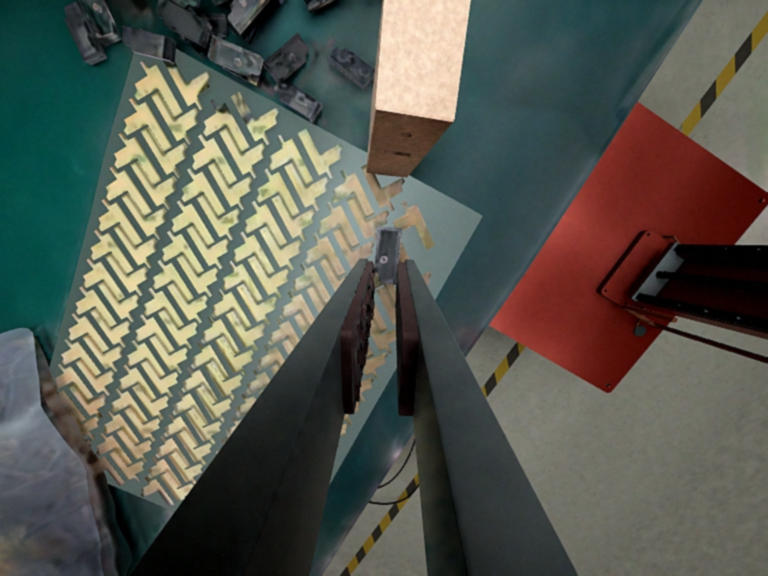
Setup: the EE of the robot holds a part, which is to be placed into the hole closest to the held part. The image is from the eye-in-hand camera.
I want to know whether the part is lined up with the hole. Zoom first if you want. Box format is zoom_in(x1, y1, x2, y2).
zoom_in(340, 120, 530, 310)
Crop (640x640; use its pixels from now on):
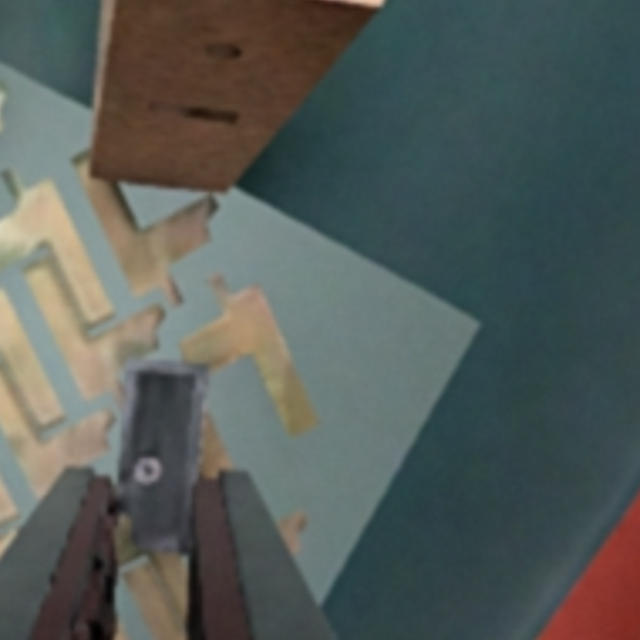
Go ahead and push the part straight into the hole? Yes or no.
No. Turn the part 14 degrees clockwise, as seen from its rear end. Shift the part 3 mm to the far side. Then push it straight in.
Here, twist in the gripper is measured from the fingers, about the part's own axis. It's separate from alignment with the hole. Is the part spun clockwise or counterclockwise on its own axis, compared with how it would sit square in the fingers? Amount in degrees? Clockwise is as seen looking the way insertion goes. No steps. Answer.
counterclockwise, 6 degrees
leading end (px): x=168, y=360
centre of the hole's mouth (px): x=192, y=112
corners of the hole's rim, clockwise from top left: x=149, y=100, x=240, y=113, x=233, y=124, x=146, y=111
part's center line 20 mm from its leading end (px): x=151, y=542
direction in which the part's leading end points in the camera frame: [0.09, -0.98, -0.18]
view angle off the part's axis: 86 degrees
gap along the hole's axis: 26 mm
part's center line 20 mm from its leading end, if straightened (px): x=150, y=541
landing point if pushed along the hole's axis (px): x=193, y=102
